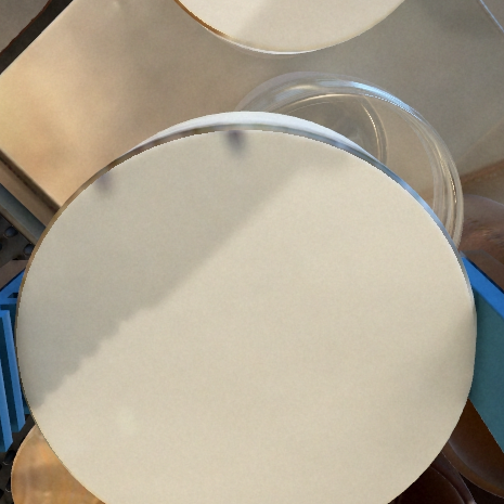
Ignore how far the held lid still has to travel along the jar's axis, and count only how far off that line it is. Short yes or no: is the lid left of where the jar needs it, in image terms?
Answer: Yes
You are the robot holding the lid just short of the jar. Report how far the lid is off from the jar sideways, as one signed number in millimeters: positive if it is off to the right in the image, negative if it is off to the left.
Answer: -19.1 mm
